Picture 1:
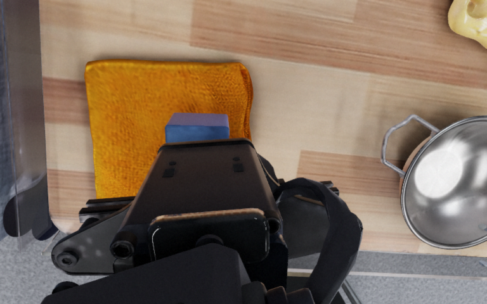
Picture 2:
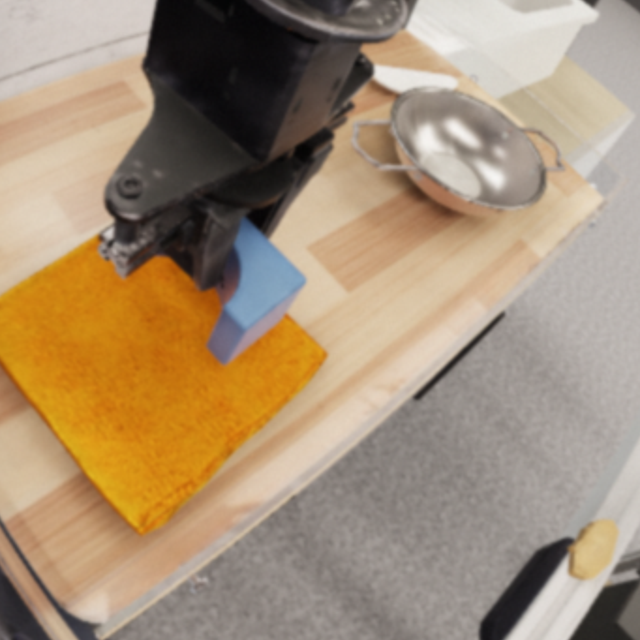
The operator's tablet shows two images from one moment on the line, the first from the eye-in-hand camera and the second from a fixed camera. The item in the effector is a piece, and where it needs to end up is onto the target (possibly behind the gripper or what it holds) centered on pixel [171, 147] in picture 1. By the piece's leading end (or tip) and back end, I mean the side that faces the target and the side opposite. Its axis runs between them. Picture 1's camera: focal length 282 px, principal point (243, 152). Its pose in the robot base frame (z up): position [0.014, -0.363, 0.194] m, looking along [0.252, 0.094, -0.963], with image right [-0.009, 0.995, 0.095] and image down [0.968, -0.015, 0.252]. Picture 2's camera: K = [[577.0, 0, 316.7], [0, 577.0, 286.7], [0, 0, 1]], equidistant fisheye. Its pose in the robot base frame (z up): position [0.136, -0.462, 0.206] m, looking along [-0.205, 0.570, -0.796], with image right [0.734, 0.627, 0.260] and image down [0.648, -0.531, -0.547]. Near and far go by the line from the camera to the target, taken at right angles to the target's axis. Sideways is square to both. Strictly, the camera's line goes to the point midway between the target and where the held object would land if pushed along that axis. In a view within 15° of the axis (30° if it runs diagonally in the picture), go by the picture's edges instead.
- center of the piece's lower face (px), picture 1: (200, 162)
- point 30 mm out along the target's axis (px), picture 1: (162, 160)
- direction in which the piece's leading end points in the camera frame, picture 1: [-0.10, -0.33, 0.94]
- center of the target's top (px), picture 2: (147, 338)
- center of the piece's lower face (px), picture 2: (198, 283)
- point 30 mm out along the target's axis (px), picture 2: (148, 296)
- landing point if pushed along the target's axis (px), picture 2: (193, 315)
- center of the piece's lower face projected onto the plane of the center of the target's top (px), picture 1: (202, 152)
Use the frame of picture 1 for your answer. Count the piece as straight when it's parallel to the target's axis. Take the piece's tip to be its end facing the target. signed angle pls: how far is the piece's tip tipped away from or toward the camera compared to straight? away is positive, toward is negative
-4°
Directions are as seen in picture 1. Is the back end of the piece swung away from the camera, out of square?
Yes
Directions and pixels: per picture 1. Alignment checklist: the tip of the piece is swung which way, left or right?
left
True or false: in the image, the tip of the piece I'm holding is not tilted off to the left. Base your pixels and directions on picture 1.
False
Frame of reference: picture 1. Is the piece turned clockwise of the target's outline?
Yes.
